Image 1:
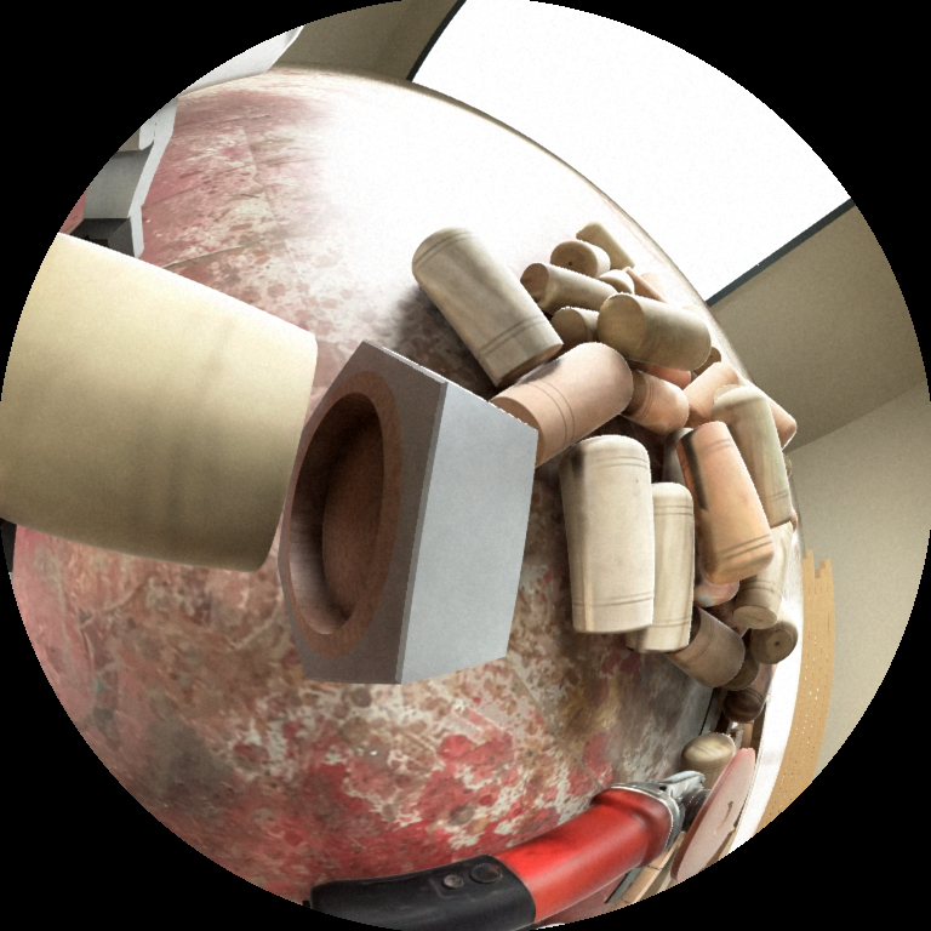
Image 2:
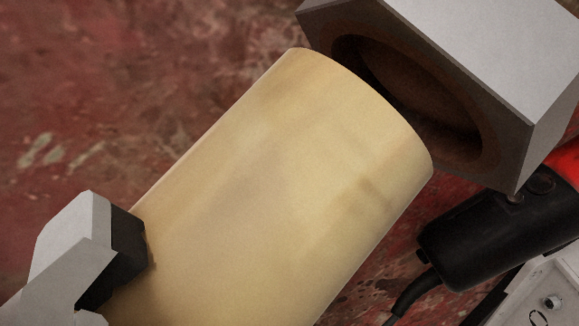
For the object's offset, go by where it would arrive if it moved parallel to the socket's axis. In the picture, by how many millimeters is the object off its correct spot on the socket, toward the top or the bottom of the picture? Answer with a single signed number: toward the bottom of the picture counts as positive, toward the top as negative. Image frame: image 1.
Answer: -10.9 mm
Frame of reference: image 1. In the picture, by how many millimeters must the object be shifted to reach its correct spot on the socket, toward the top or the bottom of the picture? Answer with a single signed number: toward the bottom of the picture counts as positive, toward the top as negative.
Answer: +10.9 mm
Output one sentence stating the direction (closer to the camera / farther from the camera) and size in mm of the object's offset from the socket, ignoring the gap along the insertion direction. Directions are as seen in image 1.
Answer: The object is 3.1 mm farther from the camera.
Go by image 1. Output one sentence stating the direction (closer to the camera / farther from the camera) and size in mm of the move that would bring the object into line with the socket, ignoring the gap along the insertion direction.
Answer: Move it 3.1 mm closer to the camera.
